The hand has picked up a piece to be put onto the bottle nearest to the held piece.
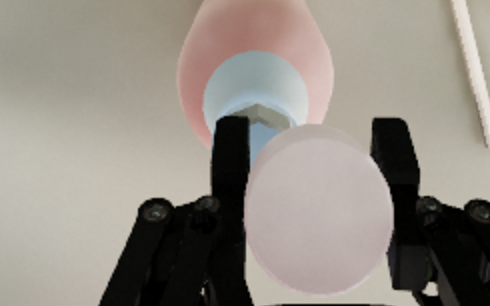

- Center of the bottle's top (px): (257, 164)
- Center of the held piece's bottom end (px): (313, 195)
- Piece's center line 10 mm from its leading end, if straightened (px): (318, 215)
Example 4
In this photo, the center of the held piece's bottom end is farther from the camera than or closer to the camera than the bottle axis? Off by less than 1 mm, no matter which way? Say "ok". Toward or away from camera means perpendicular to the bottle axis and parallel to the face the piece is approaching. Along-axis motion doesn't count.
Closer
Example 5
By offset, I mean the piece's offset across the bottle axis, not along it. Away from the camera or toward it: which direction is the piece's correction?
Away from the camera.
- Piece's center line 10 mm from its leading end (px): (316, 207)
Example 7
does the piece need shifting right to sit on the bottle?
no
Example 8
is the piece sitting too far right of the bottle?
yes
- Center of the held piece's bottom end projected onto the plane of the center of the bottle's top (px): (303, 145)
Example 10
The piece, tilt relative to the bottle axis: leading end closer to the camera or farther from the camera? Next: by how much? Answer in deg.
8.9° farther
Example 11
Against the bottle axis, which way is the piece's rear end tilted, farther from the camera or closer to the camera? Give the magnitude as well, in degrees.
8.9° closer
